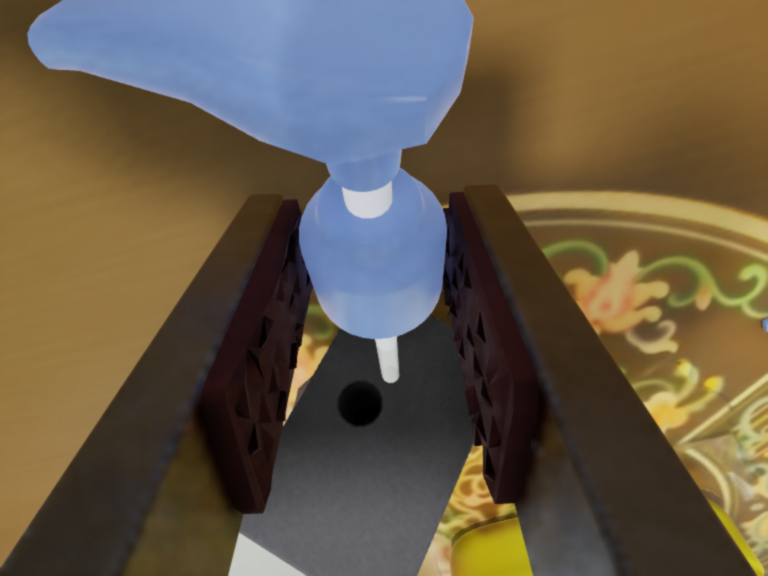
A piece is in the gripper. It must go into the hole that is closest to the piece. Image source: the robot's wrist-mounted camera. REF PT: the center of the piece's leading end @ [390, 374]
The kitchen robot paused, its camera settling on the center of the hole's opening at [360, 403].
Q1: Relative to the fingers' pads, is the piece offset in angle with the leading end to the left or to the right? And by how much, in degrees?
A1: Right, 1°
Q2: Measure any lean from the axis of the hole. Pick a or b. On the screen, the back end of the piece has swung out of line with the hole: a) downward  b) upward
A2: b
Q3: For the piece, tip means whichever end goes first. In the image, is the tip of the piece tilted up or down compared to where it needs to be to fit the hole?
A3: down
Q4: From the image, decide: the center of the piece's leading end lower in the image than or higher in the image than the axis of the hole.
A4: Higher
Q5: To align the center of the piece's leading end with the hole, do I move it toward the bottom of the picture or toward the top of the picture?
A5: Down
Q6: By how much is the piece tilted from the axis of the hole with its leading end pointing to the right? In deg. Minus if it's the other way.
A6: 0
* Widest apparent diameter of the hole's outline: 44 px
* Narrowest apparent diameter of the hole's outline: 42 px
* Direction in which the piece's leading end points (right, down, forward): [0.05, 0.43, 0.90]
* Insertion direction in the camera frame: [0.04, 0.40, 0.91]
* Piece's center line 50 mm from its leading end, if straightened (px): [382, 306]
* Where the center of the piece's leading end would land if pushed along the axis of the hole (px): [391, 377]
